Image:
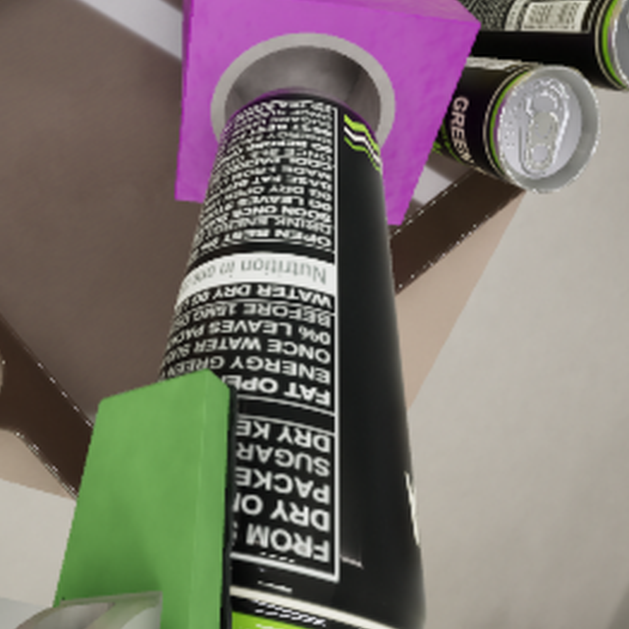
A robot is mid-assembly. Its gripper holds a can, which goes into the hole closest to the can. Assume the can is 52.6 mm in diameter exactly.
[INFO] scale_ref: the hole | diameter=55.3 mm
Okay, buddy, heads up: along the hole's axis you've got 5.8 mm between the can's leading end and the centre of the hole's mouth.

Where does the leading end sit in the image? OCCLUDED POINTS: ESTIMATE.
(299, 133)

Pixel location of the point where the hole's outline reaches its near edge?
(292, 47)

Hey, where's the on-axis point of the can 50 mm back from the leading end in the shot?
(288, 267)

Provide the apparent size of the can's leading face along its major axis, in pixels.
126 px

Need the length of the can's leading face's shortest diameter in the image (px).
89 px

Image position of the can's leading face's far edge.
(306, 175)

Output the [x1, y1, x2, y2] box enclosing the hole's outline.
[224, 46, 381, 176]

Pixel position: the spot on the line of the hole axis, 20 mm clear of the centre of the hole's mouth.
(307, 151)

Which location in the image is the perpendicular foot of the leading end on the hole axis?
(303, 125)

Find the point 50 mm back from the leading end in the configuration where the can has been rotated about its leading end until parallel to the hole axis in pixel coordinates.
(315, 251)

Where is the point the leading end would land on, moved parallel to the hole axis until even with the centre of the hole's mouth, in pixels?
(298, 123)

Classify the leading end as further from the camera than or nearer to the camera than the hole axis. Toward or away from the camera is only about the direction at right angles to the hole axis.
Further

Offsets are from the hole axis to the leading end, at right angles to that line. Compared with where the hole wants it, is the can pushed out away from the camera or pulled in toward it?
Pushed out

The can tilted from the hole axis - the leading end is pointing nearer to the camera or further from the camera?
Nearer

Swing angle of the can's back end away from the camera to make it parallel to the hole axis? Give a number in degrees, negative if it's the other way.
-7.5

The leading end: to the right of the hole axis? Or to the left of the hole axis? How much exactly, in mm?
Left, 1.7 mm

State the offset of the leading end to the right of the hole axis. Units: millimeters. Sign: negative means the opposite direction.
-1.7
